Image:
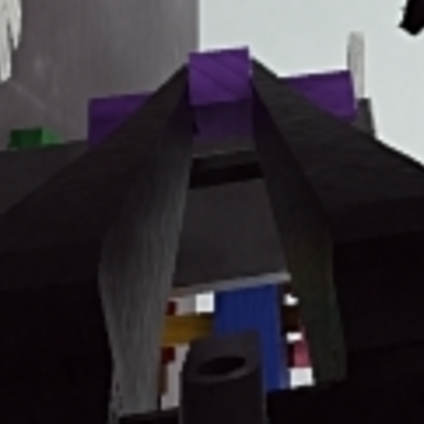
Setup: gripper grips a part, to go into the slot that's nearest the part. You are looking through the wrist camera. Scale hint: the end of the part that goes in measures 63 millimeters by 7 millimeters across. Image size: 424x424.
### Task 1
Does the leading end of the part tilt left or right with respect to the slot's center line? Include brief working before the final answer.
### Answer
Leading end at (230, 150)
50 mm back along its center line: (225, 109)
If it were straight, that would be at (201, 108)
The difference has a component of 23.6 px right
At about 3.81 px/mm, that's 23.6 / 3.81 = 6.2 mm
Its tail end leans asin(6.2 / 50) = 7° that way, so its leading end points left
So: Left

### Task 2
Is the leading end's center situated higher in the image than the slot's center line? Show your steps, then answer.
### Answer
Leading end at (230, 150), slot at (213, 169)
Gap along the axis ≈ 7.9 mm
Pushed straight in, it lands at (234, 155)
Its miss has a component of 14.6 px up in the image
Scale that way ≈ 3.26 px/mm
Offset = 14.6 / 3.26 = 4.5 mm
So: Yes

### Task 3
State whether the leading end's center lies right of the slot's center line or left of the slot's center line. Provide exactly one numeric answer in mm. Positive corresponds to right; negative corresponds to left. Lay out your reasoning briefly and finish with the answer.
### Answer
Leading end at (230, 150), slot at (213, 169)
Gap along the axis ≈ 7.9 mm
Pushed straight in, it lands at (234, 155)
Its miss has a component of 19.6 px right
Scale that way ≈ 3.03 px/mm
Offset = 19.6 / 3.03 = 6.5 mm
So: 6.5
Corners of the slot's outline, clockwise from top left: (113, 169), (311, 140), (314, 170), (112, 200)
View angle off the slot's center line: 15°
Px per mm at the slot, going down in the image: 3.3
